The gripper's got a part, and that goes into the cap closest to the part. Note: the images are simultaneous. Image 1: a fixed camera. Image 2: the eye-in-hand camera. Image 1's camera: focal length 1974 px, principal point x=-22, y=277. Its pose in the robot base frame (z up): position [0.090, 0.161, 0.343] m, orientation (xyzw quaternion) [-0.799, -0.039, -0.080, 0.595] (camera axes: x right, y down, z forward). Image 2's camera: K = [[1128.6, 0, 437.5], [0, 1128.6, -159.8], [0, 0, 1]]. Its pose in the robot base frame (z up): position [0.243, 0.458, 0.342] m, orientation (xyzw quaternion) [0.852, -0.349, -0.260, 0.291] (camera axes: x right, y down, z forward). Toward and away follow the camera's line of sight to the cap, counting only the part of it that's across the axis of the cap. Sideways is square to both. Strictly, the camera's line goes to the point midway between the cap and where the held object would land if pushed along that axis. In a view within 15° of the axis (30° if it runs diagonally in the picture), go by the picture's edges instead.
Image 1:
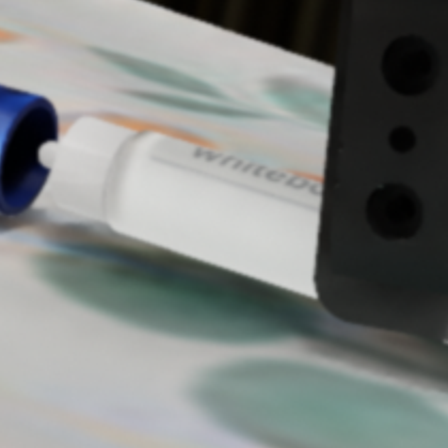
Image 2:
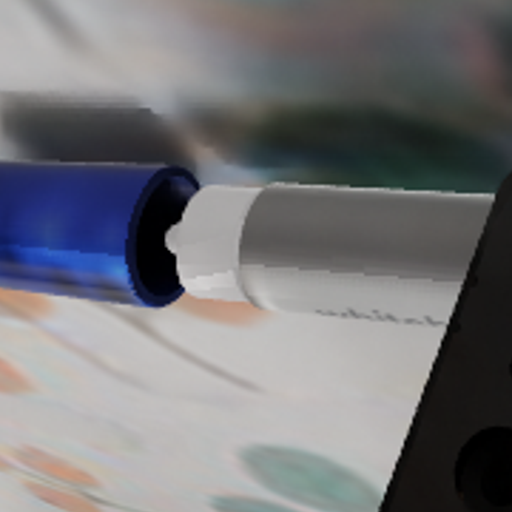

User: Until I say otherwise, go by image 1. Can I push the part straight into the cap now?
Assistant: Not yet. Shift the part 0.13 cm down in the image and 0.11 cm toward the camera. Then push it straight in.
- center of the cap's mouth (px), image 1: x=28, y=157
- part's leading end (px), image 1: x=40, y=151
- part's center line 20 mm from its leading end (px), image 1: x=175, y=194
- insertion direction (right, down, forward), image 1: [-0.84, -0.30, 0.45]
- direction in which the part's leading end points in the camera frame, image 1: [-0.84, -0.30, 0.45]
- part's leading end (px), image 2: x=168, y=237
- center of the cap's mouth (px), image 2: x=170, y=235
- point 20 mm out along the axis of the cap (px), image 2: x=318, y=247
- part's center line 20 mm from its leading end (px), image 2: x=318, y=249
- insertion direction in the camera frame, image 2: [-0.93, 0.06, 0.37]
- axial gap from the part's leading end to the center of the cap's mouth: 0.09 cm
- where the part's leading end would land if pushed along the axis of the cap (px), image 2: x=162, y=237
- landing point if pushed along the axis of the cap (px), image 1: x=34, y=149
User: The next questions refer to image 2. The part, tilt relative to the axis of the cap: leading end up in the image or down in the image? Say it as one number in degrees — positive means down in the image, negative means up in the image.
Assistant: 0
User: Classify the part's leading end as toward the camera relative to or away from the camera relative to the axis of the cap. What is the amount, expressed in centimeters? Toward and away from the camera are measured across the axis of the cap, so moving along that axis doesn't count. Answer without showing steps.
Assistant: 0.17 cm toward
